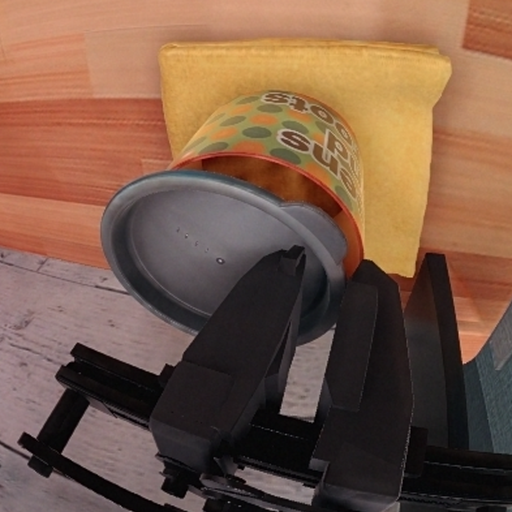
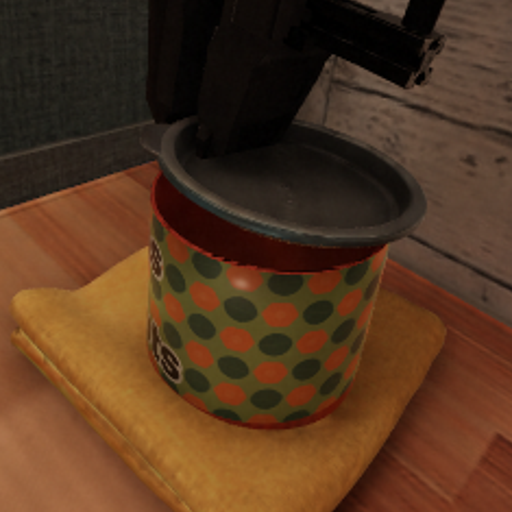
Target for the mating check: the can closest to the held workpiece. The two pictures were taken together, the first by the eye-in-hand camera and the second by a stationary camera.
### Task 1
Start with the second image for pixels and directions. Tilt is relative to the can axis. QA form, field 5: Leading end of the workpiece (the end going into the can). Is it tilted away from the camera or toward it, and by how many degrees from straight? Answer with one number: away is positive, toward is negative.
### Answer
-3°
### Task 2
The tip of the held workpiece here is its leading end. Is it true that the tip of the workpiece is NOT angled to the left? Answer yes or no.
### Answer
no
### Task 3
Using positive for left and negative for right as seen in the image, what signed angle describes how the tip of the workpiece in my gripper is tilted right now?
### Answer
5°
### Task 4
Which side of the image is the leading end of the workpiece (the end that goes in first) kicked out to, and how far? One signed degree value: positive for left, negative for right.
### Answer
5°
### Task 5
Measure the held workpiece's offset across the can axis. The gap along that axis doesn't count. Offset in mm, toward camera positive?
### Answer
4.4 mm
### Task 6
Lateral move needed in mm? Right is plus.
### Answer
-3.2 mm
